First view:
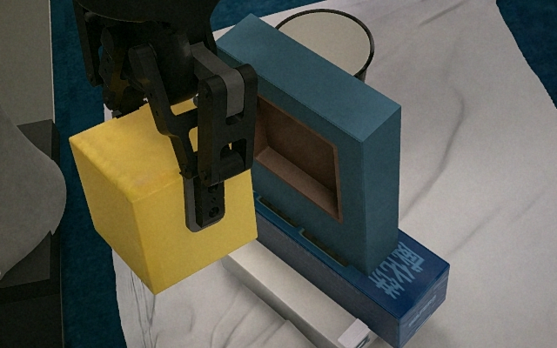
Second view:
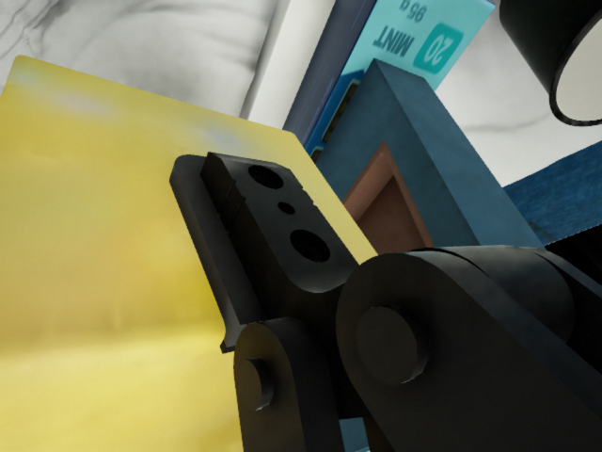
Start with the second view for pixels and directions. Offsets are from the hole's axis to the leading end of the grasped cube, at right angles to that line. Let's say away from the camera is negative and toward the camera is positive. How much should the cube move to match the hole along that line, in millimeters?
-24 mm
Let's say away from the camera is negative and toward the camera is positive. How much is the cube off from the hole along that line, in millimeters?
+24 mm
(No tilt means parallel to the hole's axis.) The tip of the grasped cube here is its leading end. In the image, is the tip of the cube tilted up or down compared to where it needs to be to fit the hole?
up
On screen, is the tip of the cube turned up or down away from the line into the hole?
up
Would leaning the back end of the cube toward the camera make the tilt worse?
Yes
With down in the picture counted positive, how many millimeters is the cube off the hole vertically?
7 mm
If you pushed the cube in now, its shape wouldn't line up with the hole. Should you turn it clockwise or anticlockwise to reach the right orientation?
Turn it clockwise.
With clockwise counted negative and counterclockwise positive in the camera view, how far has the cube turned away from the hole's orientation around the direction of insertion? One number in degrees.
+9°
